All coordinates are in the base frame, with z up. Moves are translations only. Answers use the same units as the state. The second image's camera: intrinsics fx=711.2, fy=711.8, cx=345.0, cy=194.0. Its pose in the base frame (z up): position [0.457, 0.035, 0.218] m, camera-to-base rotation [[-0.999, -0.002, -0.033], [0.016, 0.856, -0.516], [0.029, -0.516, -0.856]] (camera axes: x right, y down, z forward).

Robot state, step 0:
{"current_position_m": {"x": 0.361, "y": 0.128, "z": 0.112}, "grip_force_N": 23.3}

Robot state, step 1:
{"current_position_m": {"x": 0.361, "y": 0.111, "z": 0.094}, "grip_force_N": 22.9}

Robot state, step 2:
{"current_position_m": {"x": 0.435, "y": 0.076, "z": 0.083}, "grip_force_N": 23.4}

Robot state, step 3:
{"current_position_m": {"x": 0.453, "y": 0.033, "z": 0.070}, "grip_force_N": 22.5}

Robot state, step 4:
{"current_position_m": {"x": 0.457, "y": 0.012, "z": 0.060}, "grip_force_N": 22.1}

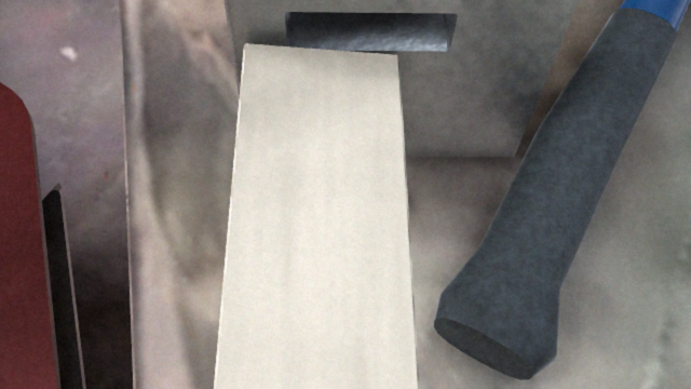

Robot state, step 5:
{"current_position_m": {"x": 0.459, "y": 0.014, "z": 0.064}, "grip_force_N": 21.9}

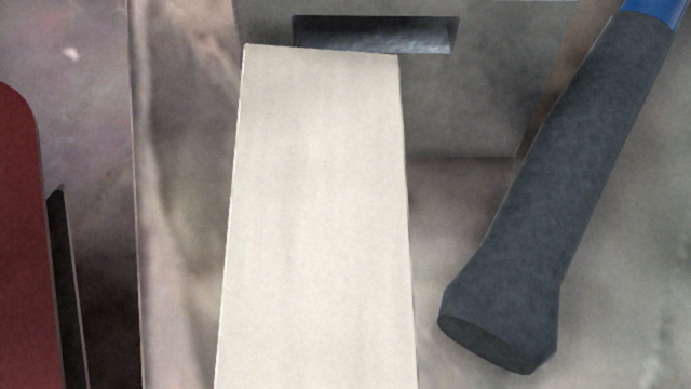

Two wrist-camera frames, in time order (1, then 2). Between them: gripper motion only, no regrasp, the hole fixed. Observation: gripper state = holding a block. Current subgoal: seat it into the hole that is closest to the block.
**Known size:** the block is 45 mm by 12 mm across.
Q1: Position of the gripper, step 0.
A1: {"x": 0.361, "y": 0.128, "z": 0.112}

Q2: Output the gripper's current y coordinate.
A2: 0.014 m

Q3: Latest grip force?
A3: 21.9 N

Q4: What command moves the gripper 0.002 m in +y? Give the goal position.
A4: {"x": 0.459, "y": 0.016, "z": 0.064}
